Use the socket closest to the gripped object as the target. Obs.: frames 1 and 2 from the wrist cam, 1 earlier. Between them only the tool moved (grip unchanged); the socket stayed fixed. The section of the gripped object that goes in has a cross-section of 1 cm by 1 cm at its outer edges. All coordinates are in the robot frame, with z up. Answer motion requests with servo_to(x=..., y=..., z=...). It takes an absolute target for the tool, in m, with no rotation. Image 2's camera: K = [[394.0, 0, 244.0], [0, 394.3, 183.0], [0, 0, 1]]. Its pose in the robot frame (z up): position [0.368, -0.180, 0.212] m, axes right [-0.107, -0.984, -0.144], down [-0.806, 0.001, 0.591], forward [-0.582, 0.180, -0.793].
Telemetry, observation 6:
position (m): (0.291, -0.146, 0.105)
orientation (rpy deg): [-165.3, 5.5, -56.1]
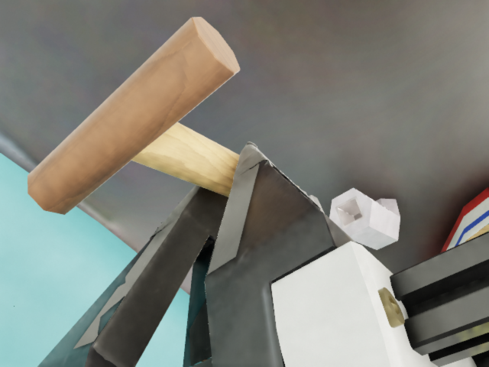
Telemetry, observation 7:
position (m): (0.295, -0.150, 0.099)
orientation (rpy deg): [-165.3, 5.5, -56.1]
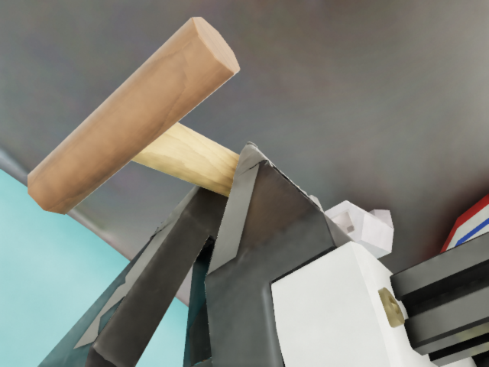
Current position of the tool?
(0.295, -0.150, 0.099)
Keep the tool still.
servo_to(x=0.295, y=-0.150, z=0.099)
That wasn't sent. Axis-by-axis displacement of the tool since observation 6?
(0.004, -0.004, -0.006)
